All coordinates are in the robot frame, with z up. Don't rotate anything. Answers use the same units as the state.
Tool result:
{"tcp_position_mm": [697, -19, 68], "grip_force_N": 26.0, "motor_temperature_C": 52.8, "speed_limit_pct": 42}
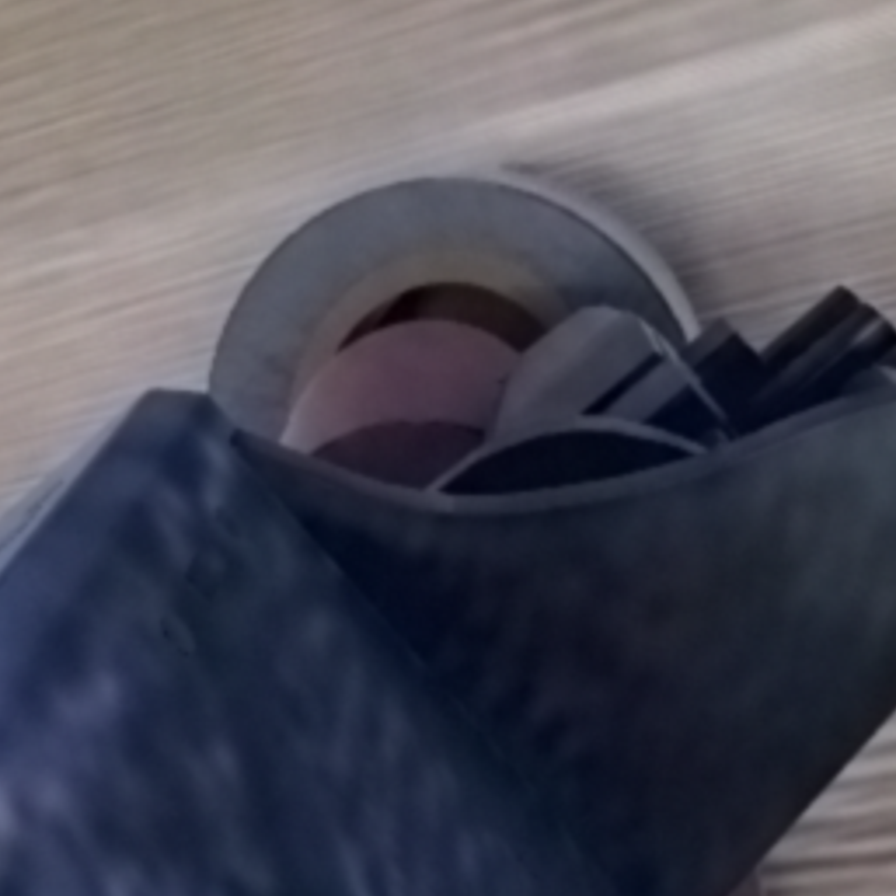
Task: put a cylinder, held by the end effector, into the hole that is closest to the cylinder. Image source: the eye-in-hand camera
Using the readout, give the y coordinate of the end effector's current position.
-19
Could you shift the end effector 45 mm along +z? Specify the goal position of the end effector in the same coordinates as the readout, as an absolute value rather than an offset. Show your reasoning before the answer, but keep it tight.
Now at [697, -19, 68]
Move by [0, 0, 45]
x: 697 + 0 = 697
y: -19 + 0 = -19
z: 68 + 45 = 113
=> [697, -19, 113]
